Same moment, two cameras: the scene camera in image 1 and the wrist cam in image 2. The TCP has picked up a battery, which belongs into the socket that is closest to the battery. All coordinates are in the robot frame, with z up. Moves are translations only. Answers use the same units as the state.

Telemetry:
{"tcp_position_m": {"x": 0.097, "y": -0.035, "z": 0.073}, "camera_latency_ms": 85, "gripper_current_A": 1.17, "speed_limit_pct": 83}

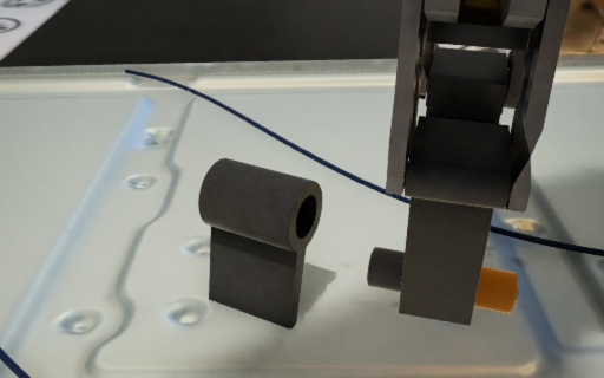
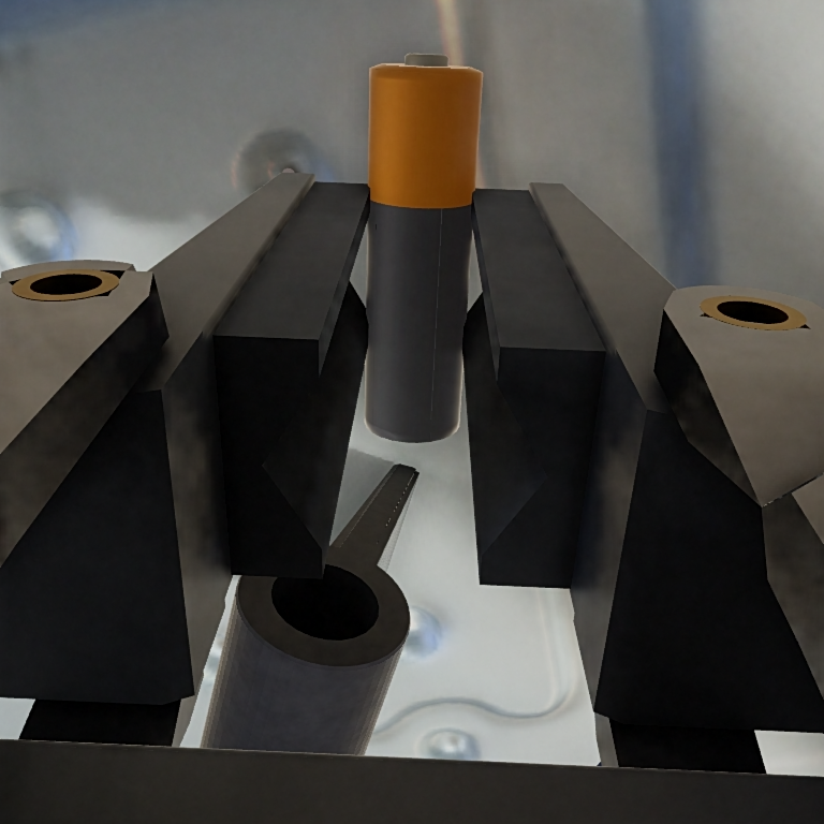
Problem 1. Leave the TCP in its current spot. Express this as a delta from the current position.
{"x": 0.000, "y": 0.000, "z": 0.000}

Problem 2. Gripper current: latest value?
1.17 A
